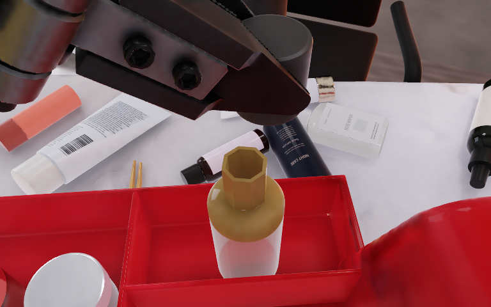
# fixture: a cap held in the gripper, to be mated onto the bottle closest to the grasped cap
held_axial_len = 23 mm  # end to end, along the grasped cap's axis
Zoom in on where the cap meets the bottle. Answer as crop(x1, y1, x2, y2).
crop(120, 0, 390, 270)
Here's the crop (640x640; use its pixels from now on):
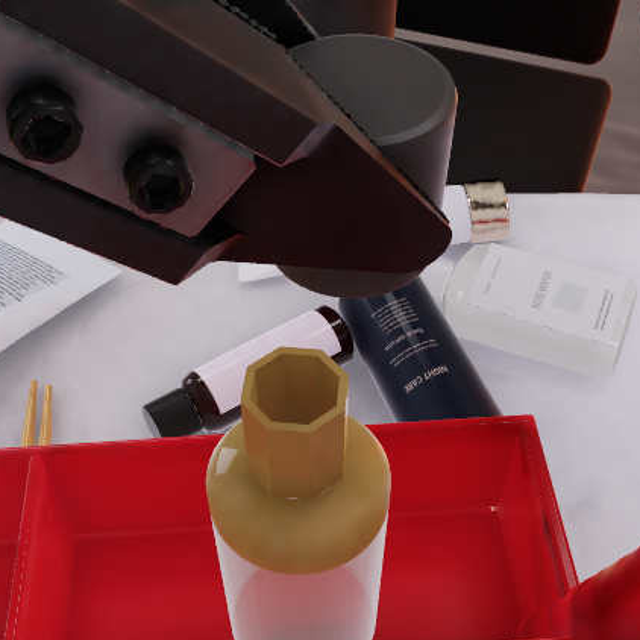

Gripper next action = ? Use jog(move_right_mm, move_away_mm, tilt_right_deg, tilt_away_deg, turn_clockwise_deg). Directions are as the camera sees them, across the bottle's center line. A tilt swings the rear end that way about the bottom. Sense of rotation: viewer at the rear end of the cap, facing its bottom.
jog(-7.9, 1.2, -1, -1, 0)
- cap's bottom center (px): (350, 240)
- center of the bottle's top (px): (294, 387)
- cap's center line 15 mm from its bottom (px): (354, 144)
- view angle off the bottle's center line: 37°
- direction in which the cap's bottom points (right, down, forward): [0.01, 0.64, 0.77]
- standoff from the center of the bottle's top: 32.7 mm
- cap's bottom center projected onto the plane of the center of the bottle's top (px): (345, 393)
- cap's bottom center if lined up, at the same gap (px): (288, 234)
